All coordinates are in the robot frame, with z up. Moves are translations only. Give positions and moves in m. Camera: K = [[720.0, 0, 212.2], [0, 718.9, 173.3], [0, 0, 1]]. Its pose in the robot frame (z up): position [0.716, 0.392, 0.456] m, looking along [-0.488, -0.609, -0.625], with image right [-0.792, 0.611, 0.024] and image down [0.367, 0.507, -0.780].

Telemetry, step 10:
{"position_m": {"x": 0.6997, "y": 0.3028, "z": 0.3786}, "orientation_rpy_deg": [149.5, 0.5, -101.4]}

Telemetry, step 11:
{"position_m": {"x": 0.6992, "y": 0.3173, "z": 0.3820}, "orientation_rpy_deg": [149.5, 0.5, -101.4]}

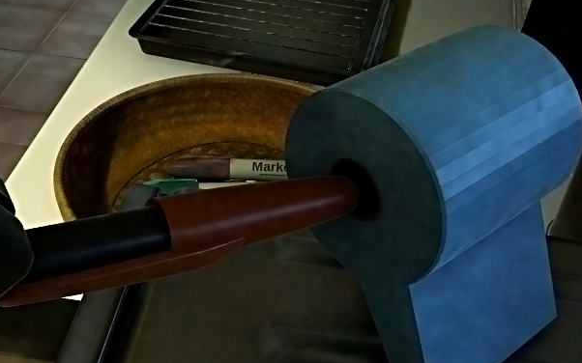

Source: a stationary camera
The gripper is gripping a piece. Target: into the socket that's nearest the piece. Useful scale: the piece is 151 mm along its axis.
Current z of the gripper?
0.3820
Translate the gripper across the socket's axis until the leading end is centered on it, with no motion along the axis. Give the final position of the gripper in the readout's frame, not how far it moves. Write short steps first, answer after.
Now at {"x": 0.6992, "y": 0.3173, "z": 0.3820}
Move by {"x": 0.0000, "y": -0.0008, "z": -0.0015}
x: 0.6992 + 0.0000 = 0.6992
y: 0.3173 - 0.0008 = 0.3165
z: 0.3820 - 0.0015 = 0.3805
Answer: {"x": 0.6992, "y": 0.3165, "z": 0.3805}
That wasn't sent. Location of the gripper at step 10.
{"x": 0.6997, "y": 0.3028, "z": 0.3786}
